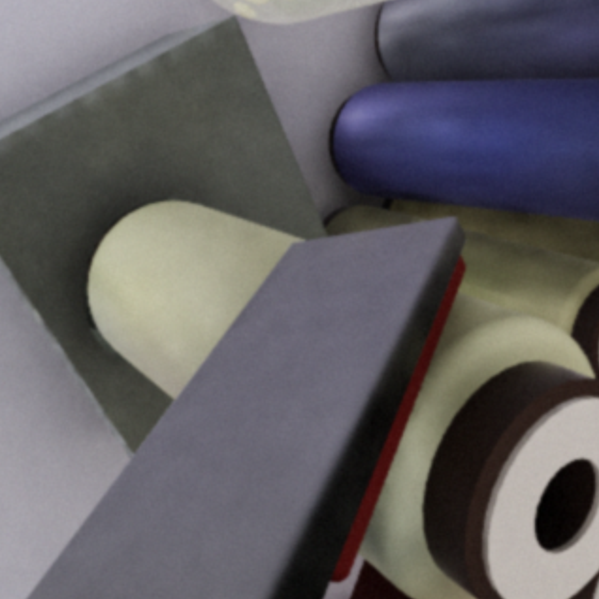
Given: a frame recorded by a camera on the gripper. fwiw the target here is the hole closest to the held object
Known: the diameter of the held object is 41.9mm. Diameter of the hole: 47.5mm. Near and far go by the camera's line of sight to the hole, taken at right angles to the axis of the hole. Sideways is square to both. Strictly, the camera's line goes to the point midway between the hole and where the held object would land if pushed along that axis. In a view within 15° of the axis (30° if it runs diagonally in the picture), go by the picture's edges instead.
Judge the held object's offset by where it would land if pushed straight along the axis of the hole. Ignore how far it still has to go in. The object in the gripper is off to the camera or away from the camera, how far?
To the camera, 5.8 mm.
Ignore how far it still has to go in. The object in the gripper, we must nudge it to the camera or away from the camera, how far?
Away from the camera, 5.8 mm.
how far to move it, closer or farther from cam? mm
farther, 5.8 mm
